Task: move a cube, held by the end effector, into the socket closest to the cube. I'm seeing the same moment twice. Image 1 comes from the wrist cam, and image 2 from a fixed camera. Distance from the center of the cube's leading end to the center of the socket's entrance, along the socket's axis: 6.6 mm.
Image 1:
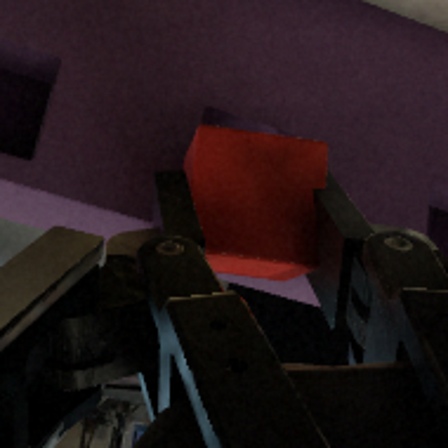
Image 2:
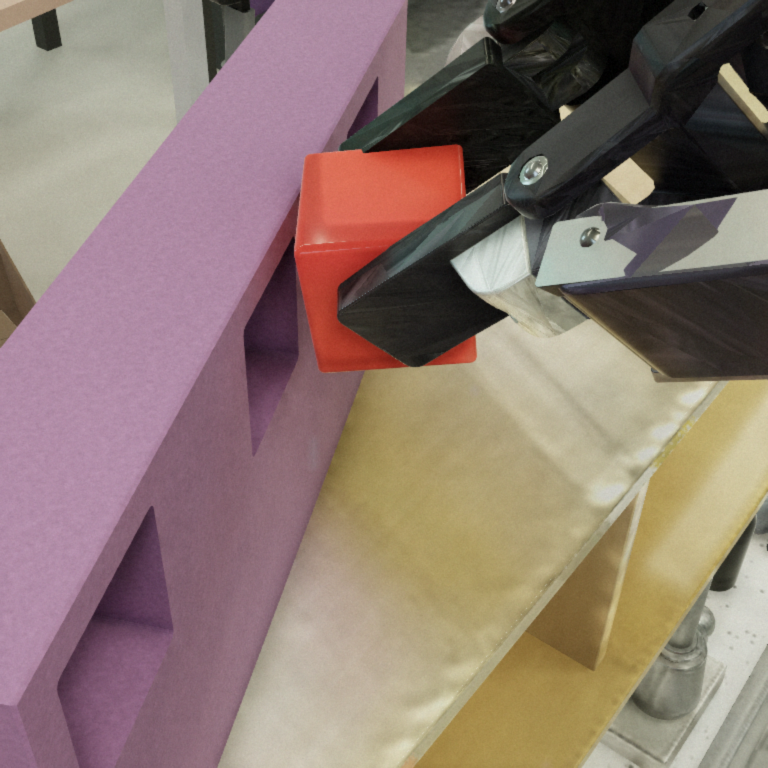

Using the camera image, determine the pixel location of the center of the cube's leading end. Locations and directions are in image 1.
(234, 218)
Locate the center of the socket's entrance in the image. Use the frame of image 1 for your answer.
(248, 171)
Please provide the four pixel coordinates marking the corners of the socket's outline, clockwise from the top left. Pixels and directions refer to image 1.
(204, 105), (306, 138), (293, 239), (185, 207)
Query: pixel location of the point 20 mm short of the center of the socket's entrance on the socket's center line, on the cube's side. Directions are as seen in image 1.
(281, 145)
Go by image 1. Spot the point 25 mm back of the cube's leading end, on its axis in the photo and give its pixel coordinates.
(255, 198)
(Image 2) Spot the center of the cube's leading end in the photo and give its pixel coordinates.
(310, 263)
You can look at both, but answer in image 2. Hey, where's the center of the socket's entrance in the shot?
(273, 345)
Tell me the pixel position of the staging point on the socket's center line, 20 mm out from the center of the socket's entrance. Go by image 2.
(375, 361)
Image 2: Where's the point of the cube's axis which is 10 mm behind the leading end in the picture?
(364, 259)
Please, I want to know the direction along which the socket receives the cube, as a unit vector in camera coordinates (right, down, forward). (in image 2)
[-0.98, -0.16, 0.15]
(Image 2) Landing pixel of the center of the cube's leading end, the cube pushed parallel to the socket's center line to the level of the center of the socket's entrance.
(276, 258)
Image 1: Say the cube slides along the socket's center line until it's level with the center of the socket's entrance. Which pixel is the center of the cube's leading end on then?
(224, 224)
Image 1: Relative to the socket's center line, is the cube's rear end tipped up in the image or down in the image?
down
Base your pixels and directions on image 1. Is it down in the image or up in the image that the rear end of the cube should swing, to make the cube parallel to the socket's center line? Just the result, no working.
up
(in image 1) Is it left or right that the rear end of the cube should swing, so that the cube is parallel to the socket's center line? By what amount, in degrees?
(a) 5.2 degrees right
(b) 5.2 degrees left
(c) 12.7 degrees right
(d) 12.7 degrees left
c
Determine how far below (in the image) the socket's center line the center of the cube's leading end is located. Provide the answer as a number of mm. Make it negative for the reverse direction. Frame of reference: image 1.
+16.0
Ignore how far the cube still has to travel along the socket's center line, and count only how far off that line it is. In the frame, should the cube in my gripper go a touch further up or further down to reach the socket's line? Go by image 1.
up
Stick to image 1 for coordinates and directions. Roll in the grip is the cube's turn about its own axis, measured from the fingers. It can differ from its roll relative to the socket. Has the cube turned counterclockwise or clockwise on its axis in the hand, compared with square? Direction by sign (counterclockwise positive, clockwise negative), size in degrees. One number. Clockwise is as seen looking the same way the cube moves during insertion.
-8.7
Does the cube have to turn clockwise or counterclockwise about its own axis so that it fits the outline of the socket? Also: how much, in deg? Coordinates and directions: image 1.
clockwise, 5.3 degrees
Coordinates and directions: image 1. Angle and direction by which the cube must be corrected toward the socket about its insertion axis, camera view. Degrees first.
5.3° clockwise
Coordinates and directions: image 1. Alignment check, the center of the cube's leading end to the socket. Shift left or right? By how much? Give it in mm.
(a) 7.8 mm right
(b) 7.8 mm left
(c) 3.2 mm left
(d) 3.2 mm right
a
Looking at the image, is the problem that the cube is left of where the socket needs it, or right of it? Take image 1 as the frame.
It's left of it.
